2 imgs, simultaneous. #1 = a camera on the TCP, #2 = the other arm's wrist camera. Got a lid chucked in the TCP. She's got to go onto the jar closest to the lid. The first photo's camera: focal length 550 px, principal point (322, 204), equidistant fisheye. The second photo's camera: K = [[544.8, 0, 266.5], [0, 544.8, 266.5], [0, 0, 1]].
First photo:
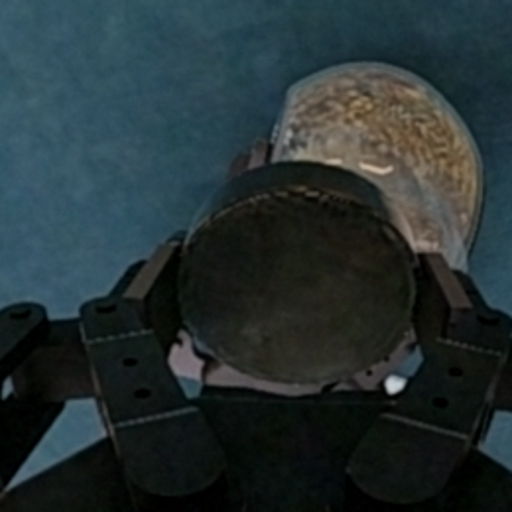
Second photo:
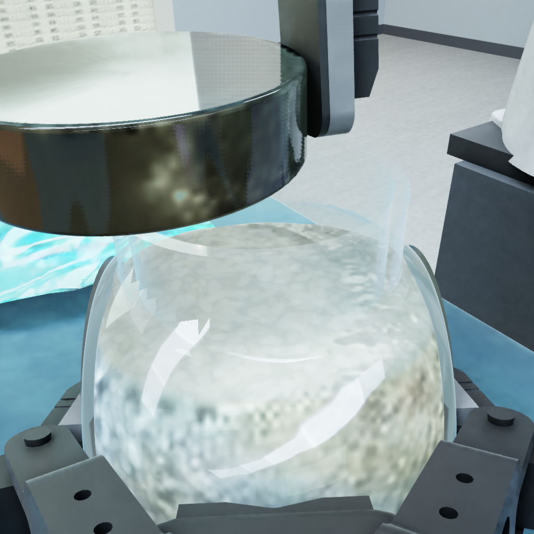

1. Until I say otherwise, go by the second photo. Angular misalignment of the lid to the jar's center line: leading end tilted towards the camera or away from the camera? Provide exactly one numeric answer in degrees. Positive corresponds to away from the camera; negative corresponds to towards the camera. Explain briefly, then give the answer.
If it were straight, the lid would be seen about 69° from end-on
It's seen about 69° from end-on
Its tail end leans 69 - 69 = 0°
=> 0
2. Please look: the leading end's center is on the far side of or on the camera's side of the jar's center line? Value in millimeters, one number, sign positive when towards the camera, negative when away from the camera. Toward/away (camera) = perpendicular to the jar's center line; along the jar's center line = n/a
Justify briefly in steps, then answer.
The second photo: leading end at (144, 155), jar at (258, 179)
The first photo: leading end at (300, 264), jar at (370, 280)
Let g be the gap along the axis, d the offset away from the second photo's camera, and s the offset to the right in the second photo
s ≈ -22.3 mm
In the second photo it looks 5.4 mm out along the axis: 0.91 g + 0.4 d + 0.04 s = 5.4
In the first photo it looks -7.7 mm out along the axis: 0.59 g - 0.75 d + 0.3 s = -7.7
Solving: g = 4.7 mm, d = 5.0 mm
=> -5.0
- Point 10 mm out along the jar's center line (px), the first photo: (373, 301)
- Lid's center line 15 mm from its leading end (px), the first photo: (298, 296)
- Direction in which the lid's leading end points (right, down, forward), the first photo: [-0.01, -0.47, 0.88]
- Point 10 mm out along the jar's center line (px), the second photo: (256, 131)
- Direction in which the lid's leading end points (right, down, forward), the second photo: [0.03, 0.83, 0.56]
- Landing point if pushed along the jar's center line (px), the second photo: (147, 177)
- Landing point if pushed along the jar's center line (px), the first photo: (300, 255)
